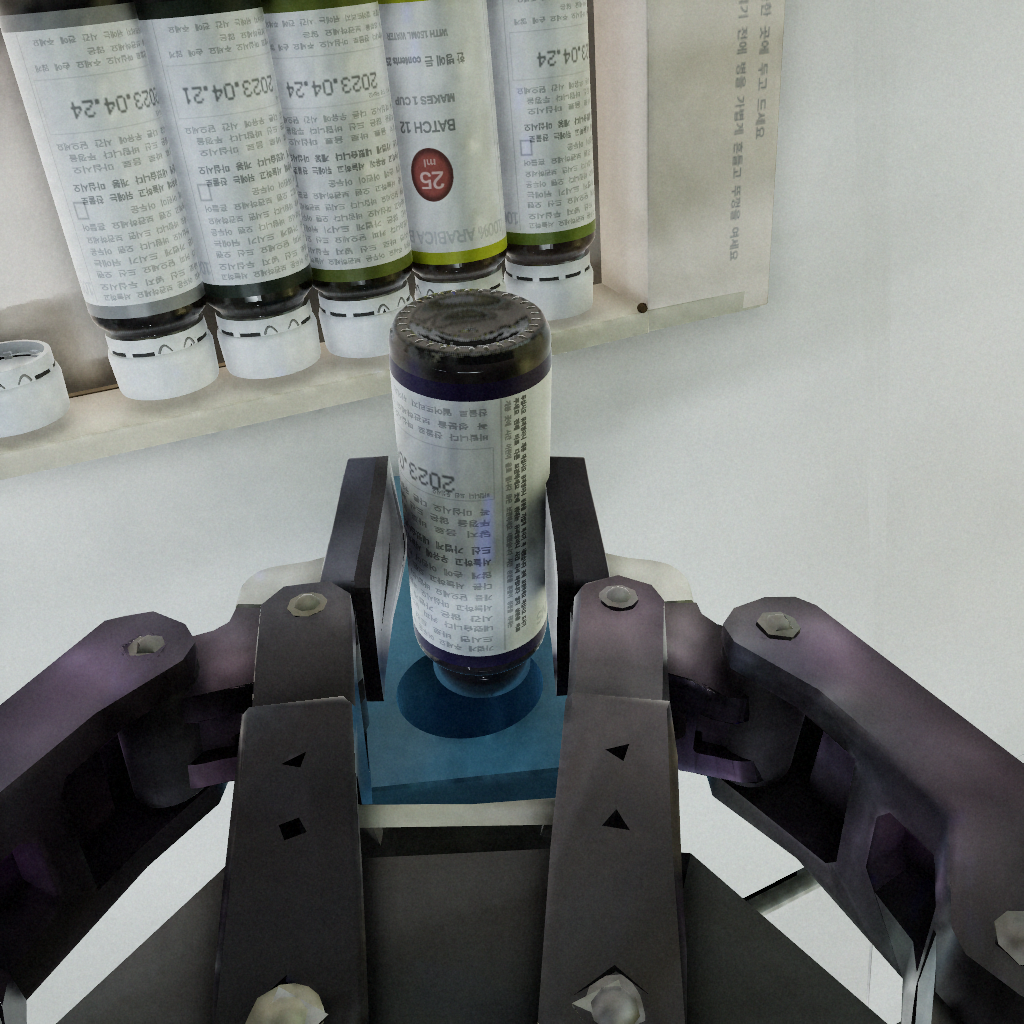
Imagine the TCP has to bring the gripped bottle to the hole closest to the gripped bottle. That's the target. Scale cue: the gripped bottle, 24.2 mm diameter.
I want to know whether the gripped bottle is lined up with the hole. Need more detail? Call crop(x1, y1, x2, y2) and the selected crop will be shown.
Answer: crop(300, 230, 910, 840)
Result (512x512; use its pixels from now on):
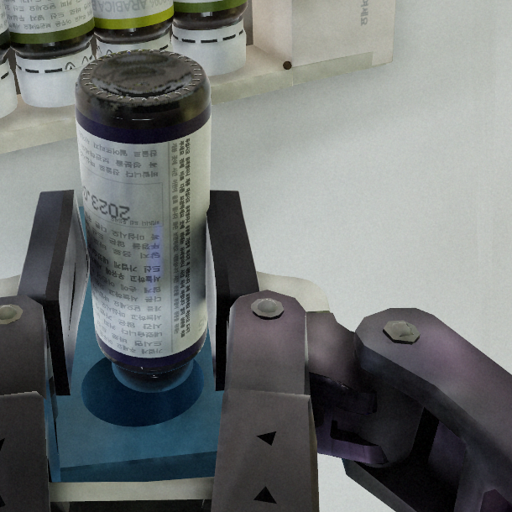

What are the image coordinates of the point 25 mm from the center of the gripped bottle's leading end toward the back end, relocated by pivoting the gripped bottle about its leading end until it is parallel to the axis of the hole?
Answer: (141, 268)

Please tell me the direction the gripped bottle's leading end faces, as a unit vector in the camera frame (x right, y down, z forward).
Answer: [0.01, 0.80, 0.60]

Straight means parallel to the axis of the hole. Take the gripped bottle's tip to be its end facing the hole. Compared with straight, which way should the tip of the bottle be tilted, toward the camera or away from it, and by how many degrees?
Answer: Toward the camera, 7°

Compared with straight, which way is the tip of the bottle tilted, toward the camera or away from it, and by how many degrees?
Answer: Away from the camera, 7°

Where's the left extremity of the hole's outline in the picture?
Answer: (80, 391)

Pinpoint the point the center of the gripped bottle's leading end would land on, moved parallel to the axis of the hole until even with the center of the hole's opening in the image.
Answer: (155, 382)

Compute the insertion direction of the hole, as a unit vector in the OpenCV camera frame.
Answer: [0.08, 0.86, 0.50]

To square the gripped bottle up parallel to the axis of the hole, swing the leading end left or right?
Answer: right

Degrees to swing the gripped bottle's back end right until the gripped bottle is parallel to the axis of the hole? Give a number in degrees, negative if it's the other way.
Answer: -3

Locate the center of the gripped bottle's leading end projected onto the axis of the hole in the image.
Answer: (139, 363)

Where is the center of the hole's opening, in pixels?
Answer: (142, 383)

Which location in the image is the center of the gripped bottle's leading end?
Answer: (152, 362)

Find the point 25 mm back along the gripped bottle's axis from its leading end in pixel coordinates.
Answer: (149, 275)

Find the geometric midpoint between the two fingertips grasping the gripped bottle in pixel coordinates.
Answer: (147, 234)

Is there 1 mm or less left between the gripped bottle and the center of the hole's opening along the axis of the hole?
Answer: no
